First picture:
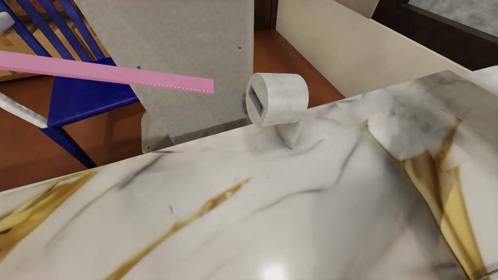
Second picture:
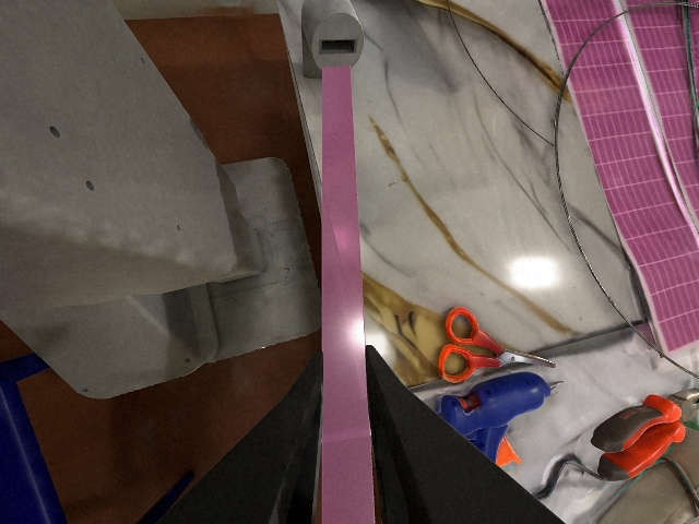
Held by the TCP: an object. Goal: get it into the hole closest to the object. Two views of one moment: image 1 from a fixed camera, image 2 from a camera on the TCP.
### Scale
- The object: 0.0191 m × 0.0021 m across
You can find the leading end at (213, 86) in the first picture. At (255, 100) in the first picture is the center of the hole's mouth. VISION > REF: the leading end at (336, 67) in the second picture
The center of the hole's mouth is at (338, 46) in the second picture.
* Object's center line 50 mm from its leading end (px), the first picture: (136, 76)
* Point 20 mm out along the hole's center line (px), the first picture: (231, 101)
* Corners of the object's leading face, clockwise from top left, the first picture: (213, 79), (213, 91), (213, 94), (213, 81)
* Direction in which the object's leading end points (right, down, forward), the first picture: [0.97, 0.06, 0.24]
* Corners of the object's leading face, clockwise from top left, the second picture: (322, 66), (350, 65), (350, 68), (322, 69)
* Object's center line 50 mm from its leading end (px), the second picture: (337, 122)
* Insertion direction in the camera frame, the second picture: [-0.26, -0.91, 0.32]
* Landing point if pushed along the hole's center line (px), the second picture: (325, 37)
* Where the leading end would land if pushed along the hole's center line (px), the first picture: (253, 86)

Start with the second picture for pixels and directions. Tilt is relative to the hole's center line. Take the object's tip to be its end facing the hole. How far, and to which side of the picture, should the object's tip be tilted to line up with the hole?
12° to the left

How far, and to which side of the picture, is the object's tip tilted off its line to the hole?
12° to the right

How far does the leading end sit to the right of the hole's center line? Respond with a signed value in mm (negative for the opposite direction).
-6.2

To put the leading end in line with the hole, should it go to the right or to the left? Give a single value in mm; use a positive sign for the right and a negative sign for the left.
6.2

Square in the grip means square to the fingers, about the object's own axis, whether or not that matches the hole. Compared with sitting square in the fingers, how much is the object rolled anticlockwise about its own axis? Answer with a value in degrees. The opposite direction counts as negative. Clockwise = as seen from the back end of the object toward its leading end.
2

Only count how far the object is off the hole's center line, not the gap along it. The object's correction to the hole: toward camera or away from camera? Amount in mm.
Away from camera, 9.6 mm.

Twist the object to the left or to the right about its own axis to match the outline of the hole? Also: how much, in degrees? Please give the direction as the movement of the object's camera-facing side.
Right, 8°

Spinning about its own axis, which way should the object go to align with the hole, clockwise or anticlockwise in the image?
It should go clockwise.

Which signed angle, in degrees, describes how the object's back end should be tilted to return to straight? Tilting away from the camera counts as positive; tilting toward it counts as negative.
+6°

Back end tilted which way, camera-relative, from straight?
Toward the camera.

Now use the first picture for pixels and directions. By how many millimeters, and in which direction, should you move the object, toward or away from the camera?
4.2 mm toward the camera

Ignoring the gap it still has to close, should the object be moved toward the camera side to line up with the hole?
Yes
